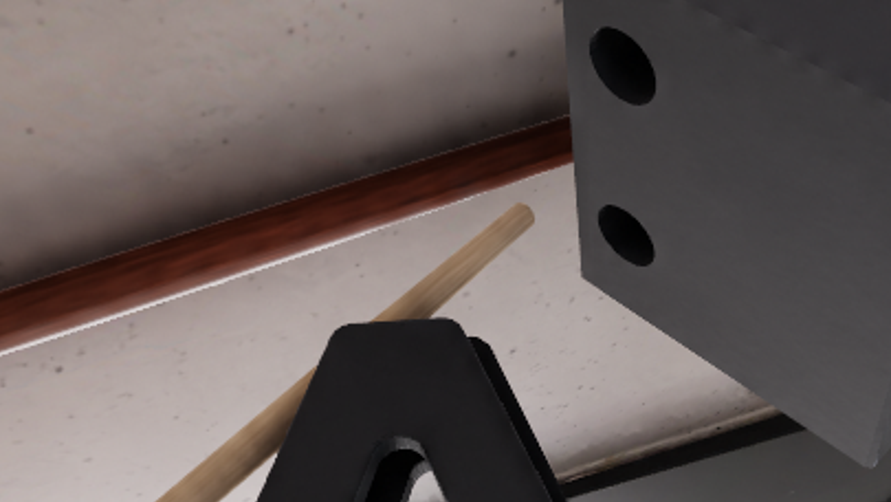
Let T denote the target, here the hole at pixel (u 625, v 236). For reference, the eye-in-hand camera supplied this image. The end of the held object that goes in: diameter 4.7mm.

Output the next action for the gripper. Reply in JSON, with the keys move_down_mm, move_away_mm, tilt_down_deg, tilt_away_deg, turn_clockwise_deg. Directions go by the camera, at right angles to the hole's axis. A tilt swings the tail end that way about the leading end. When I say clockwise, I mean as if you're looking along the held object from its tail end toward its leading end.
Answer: {"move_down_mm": 10.0, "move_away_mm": -6.2, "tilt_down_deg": 0, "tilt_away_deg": -8, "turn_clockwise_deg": 0}

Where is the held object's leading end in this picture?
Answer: (528, 210)

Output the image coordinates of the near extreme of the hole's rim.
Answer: (641, 224)

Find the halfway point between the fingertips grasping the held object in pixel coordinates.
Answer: (411, 333)

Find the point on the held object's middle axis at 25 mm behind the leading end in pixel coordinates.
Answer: (374, 342)

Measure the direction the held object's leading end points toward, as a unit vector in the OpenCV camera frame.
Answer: [0.72, -0.65, 0.25]

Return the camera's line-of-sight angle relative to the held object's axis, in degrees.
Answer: 71

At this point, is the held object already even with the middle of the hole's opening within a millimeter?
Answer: No

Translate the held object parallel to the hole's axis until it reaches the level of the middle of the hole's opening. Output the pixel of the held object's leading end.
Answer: (553, 189)
